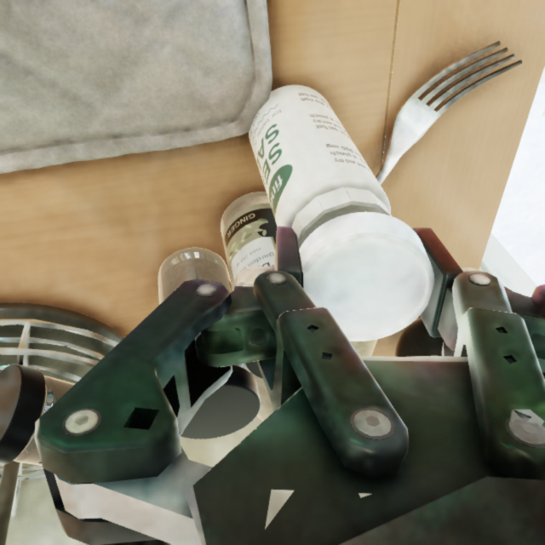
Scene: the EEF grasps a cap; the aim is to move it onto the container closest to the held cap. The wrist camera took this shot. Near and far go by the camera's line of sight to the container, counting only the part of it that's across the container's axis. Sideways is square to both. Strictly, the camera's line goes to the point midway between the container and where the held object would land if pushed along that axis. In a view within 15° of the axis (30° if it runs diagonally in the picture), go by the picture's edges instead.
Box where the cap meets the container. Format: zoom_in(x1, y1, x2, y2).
zoom_in(210, 100, 450, 340)
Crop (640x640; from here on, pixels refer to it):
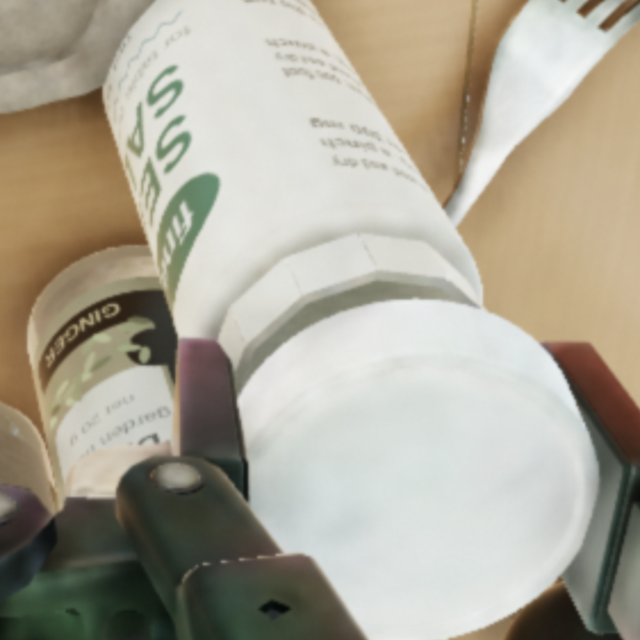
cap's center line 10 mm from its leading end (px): (410, 501)
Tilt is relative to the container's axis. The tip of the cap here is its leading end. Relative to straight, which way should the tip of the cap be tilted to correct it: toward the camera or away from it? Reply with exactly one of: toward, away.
toward
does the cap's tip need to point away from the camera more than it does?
no
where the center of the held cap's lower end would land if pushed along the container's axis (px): (364, 382)
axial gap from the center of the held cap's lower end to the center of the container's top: 13.1 mm
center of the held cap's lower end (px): (398, 450)
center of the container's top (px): (362, 387)
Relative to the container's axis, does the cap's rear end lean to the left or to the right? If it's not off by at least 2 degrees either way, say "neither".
left
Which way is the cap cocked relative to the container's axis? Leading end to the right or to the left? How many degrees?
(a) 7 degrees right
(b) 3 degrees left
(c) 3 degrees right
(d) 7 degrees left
a
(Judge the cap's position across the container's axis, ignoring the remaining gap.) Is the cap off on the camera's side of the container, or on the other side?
the camera's side
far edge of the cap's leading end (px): (452, 571)
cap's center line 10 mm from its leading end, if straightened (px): (426, 509)
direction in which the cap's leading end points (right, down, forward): [0.01, -0.58, 0.81]
